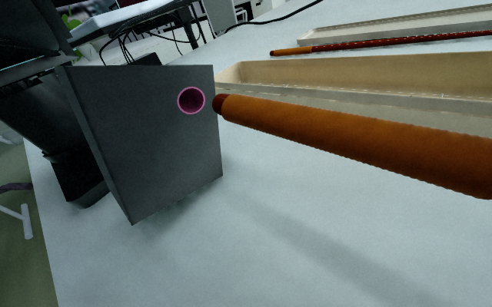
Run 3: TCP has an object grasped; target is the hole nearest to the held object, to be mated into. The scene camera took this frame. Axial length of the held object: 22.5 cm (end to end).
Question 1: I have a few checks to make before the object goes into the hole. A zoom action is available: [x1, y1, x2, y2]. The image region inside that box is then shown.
[120, 0, 350, 230]
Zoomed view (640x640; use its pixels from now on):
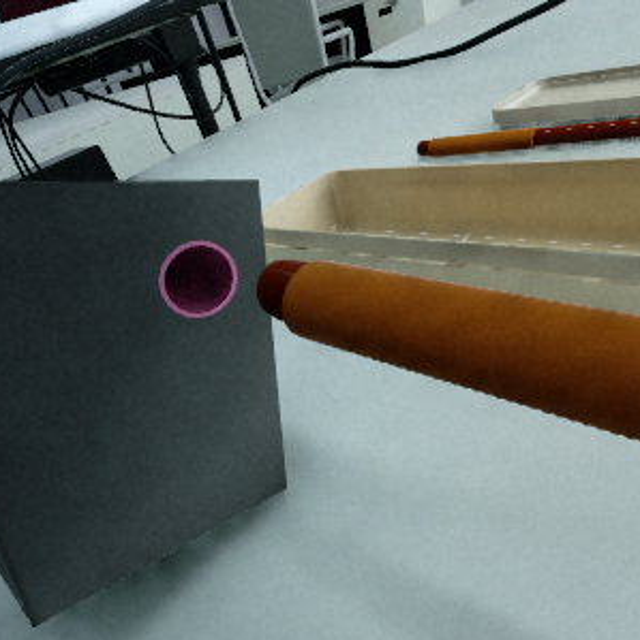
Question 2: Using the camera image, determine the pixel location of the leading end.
(271, 286)
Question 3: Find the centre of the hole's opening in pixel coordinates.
(200, 280)
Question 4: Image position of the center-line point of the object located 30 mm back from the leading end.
(502, 343)
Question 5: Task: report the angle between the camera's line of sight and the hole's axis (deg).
32°
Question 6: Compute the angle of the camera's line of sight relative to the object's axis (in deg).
42°
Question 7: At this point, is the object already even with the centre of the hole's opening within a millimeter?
no
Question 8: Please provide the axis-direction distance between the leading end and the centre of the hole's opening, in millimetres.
23 mm
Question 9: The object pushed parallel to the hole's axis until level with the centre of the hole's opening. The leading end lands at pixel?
(172, 269)
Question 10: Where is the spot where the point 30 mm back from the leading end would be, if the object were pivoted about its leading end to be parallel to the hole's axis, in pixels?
(500, 327)
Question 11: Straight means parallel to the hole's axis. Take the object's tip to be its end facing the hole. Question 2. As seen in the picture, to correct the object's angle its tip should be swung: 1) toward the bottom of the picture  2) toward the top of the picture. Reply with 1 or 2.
1
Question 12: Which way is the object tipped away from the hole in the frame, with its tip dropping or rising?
rising
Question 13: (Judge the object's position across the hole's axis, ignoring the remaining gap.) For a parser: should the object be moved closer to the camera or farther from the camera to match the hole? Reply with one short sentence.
It should be moved farther from the camera.
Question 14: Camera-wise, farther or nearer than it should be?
Nearer
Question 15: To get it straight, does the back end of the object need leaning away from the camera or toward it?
Toward the camera
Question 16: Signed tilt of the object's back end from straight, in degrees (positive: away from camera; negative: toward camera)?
+2°
